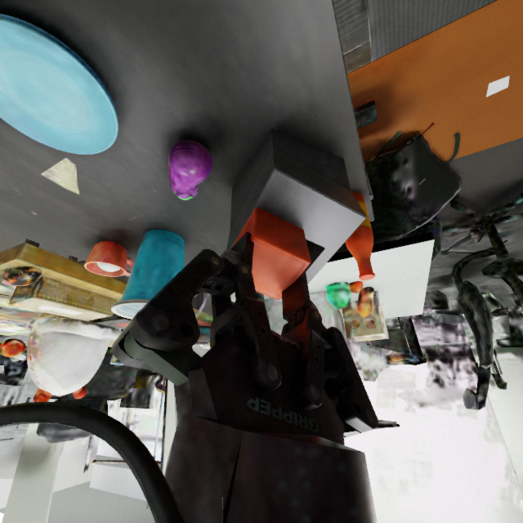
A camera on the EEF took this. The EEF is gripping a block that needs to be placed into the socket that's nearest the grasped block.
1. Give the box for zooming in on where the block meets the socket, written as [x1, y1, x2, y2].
[180, 130, 380, 330]
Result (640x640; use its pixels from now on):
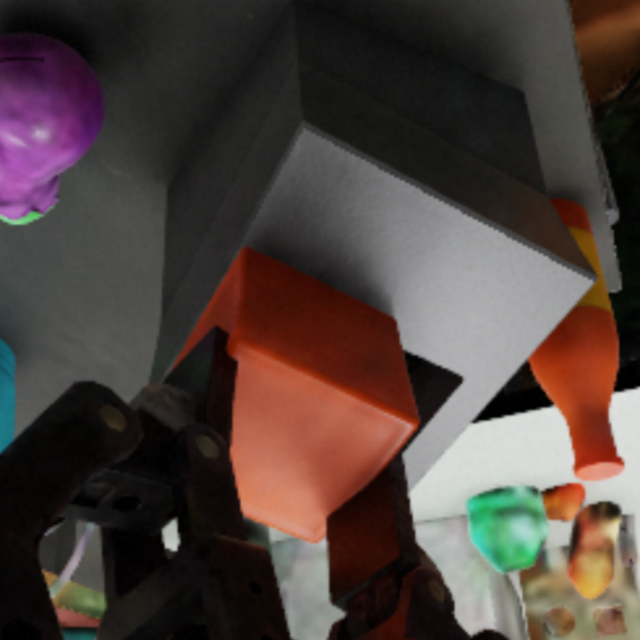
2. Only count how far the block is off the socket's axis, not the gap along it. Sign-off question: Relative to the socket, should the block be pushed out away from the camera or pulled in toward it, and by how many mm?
Out away from the camera, 23.2 mm
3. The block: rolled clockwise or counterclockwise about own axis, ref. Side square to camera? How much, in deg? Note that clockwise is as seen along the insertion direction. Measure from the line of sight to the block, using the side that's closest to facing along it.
29° clockwise
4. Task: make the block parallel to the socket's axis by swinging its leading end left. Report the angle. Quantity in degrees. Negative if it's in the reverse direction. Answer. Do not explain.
1
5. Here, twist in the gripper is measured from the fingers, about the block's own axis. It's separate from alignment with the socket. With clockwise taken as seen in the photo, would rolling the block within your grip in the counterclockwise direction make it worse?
Yes
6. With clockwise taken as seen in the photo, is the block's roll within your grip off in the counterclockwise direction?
Yes
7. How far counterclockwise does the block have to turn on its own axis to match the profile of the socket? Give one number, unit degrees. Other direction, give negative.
1
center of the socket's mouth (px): (351, 404)
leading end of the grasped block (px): (280, 344)
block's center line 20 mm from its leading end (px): (280, 388)
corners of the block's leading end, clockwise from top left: (243, 240), (398, 317), (312, 432), (169, 370)
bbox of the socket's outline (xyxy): [243, 311, 466, 483]
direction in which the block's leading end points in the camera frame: [0.02, -0.63, 0.78]
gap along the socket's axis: 0.7 mm
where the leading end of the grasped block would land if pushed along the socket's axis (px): (280, 343)
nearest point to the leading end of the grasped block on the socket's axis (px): (351, 405)
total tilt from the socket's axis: 1°
